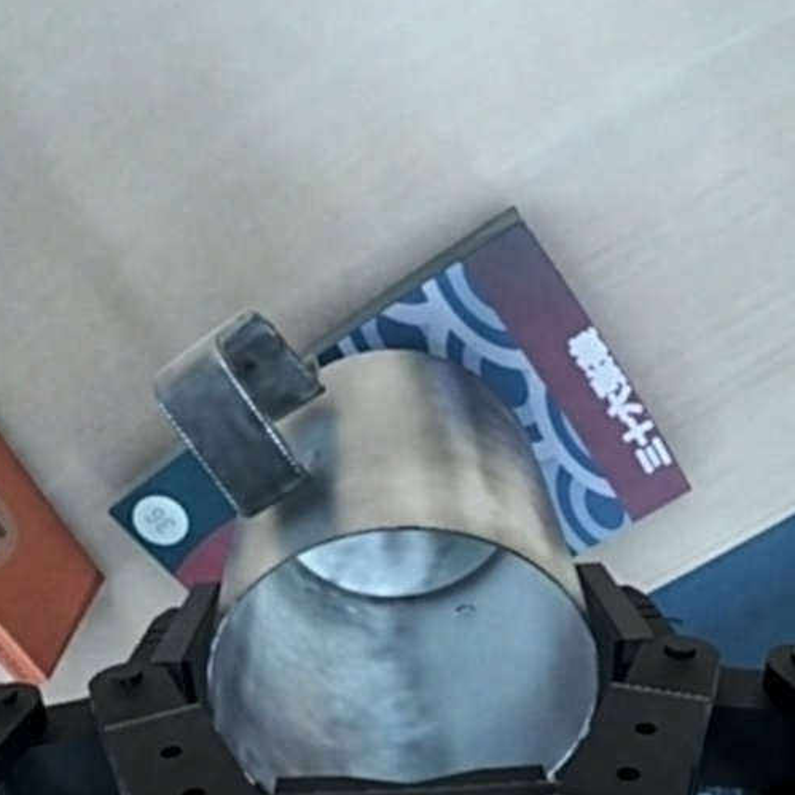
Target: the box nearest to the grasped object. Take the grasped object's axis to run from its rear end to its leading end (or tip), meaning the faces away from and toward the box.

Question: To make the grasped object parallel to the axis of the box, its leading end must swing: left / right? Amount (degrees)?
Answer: Right, 1°

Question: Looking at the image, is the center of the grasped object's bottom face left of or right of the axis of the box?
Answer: Left

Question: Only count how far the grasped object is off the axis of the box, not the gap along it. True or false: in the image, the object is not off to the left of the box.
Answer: False

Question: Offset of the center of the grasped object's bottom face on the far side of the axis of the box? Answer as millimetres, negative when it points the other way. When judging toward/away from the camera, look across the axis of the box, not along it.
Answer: -19

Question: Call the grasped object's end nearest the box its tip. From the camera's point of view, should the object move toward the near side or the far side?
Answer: Toward the far side.

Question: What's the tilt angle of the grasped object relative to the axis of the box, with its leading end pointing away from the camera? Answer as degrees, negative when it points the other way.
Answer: 5

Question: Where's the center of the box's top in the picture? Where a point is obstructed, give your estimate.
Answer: [397, 499]

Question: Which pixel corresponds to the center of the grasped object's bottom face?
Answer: [393, 484]

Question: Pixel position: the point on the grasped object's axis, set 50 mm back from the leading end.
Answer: [399, 596]

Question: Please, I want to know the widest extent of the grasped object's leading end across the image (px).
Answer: 278 px

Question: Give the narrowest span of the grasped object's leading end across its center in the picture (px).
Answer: 252 px

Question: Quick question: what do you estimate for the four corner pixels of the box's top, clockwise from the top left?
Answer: [104, 512], [528, 212], [693, 492], [304, 703]

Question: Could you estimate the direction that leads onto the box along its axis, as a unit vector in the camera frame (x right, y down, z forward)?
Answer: [0.02, -0.57, 0.82]

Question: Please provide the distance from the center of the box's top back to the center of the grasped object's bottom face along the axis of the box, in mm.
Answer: 25 mm

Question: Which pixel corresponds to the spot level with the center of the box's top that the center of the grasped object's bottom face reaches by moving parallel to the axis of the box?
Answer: [393, 439]
